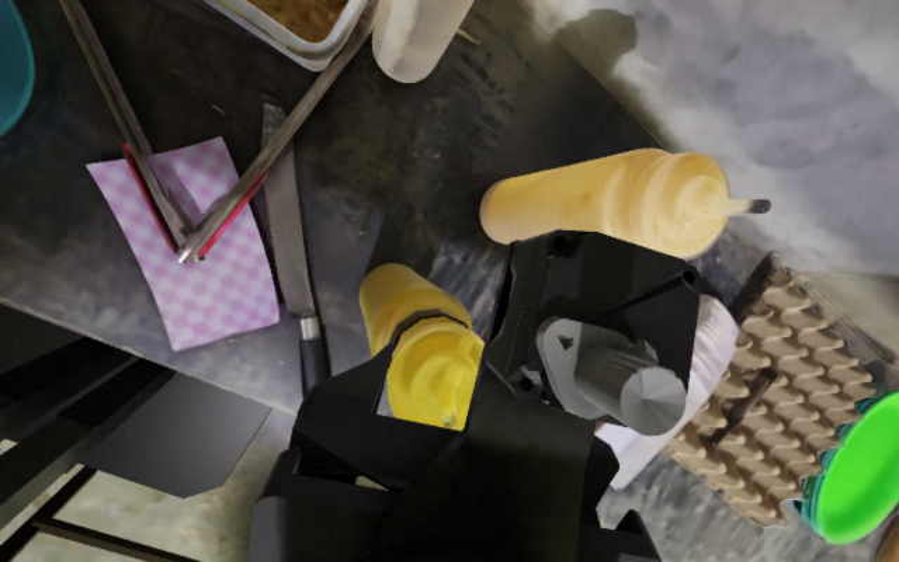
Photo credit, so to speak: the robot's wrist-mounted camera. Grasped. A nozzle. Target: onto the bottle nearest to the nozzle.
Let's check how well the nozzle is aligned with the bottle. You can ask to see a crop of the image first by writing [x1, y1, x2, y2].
[320, 310, 490, 480]
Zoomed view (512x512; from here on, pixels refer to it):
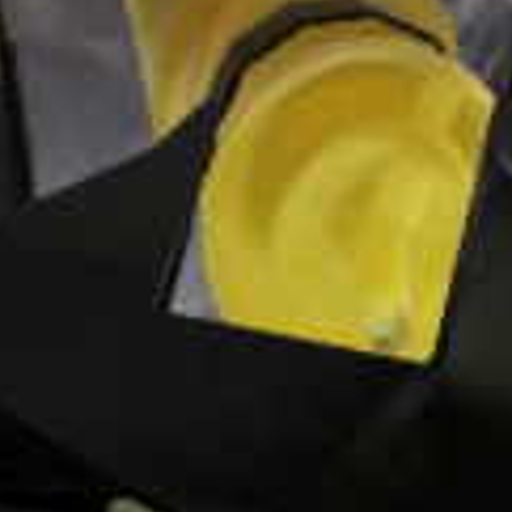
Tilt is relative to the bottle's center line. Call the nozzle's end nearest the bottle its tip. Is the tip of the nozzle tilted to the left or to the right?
The tip is tilted to the right.
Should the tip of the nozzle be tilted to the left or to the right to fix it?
The tip should be tilted to the left.
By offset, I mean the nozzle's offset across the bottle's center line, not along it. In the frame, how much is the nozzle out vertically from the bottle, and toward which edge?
5.5 mm, toward the bottom edge
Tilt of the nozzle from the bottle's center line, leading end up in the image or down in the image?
Down
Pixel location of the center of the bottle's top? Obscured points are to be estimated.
(348, 146)
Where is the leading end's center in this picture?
(364, 194)
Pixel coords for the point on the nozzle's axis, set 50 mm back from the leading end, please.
(391, 324)
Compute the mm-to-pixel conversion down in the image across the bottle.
5.3
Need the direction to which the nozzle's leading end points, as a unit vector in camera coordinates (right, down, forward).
[-0.09, -0.09, 0.99]
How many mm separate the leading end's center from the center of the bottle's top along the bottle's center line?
8.9 mm
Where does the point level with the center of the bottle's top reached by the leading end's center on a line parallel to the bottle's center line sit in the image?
(351, 175)
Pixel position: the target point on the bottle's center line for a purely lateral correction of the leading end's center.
(360, 164)
